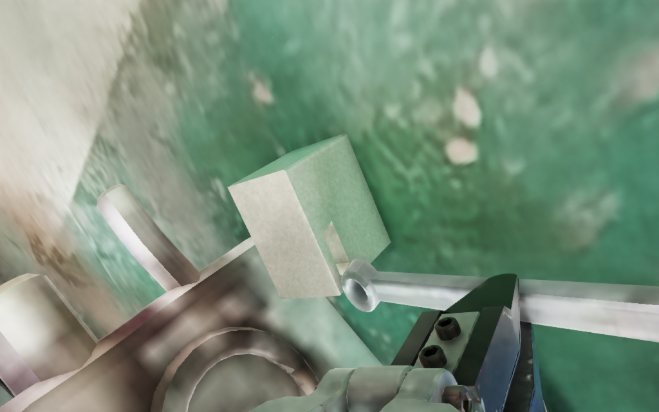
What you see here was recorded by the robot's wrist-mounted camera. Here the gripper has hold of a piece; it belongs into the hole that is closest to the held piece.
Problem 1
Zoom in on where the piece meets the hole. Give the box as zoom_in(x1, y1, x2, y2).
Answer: zoom_in(270, 200, 480, 410)
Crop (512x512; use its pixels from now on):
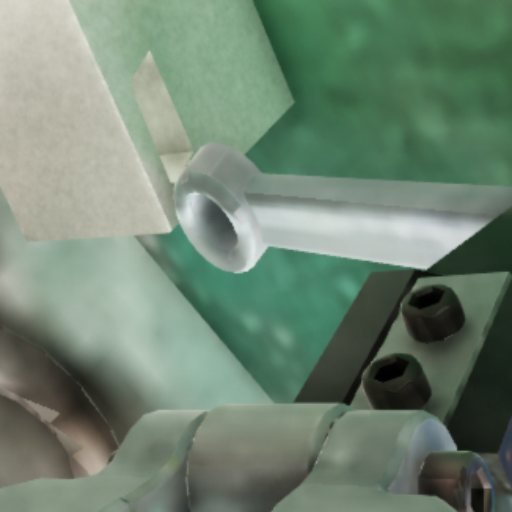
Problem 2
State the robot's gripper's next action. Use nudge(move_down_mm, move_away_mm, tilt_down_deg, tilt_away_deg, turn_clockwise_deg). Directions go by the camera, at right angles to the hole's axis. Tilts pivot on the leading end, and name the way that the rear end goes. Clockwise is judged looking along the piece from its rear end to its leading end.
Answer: nudge(-15.2, -1.7, -6, 13, 0)
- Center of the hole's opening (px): (161, 117)
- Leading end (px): (188, 207)
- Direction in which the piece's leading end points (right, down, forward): [-0.59, 0.06, 0.80]
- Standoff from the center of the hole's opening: 2.1 mm
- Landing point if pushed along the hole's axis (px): (178, 208)
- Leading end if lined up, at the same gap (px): (170, 116)
